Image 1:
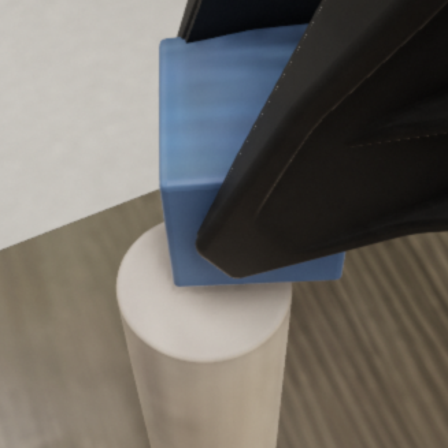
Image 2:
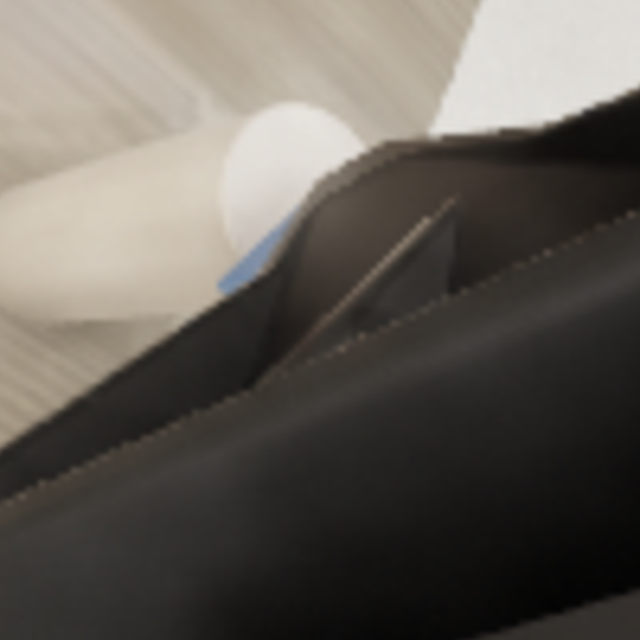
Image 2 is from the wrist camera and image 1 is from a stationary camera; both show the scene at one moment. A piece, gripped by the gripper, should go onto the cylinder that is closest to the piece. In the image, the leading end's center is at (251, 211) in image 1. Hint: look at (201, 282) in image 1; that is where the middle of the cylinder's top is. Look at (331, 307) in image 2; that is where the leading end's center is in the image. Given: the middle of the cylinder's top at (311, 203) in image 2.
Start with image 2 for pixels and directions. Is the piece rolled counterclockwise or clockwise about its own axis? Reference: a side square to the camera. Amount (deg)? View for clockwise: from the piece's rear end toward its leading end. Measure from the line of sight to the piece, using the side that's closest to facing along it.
Counterclockwise, 35 degrees

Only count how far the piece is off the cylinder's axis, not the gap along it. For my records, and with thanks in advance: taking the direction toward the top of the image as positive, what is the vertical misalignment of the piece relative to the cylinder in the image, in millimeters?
-15.2 mm

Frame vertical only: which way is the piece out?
Toward the bottom
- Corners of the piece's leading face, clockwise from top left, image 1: (171, 150), (325, 138), (342, 281), (173, 288)
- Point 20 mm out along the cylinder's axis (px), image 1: (197, 218)
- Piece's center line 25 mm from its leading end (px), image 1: (250, 118)
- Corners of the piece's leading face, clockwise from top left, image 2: (212, 283), (333, 169), (427, 327), (329, 448)
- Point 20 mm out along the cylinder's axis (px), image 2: (408, 185)
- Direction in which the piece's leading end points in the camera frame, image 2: [-0.72, 0.03, 0.69]
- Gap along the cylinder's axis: 2.6 mm
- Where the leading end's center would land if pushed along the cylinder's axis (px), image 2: (319, 308)
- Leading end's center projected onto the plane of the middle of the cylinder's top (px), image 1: (251, 219)
